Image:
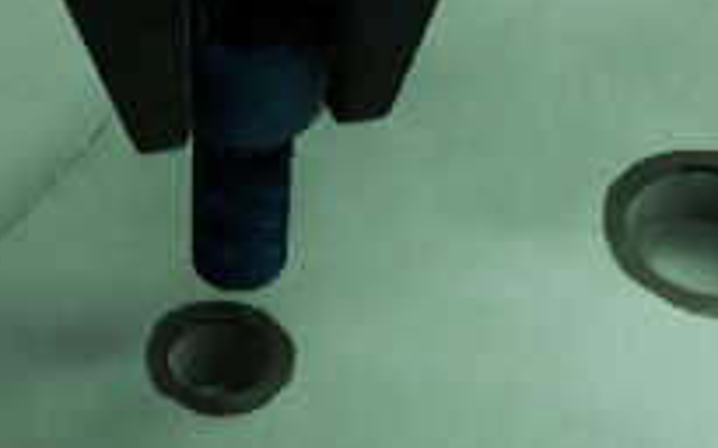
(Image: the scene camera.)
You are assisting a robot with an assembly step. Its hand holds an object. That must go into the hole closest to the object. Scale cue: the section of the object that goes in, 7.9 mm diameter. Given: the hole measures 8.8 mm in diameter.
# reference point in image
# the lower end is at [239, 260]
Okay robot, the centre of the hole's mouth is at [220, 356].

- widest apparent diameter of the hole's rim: 104 px
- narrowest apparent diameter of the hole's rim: 79 px
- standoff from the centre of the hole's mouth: 8.3 mm
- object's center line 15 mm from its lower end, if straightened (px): [241, 136]
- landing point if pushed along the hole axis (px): [238, 322]
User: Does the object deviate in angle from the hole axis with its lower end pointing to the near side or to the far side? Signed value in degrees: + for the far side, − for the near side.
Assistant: 1
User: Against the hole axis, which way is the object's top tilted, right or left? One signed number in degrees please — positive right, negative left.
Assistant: 1
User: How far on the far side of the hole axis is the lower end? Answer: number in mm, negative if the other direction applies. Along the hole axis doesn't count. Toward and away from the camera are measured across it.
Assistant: 3.8
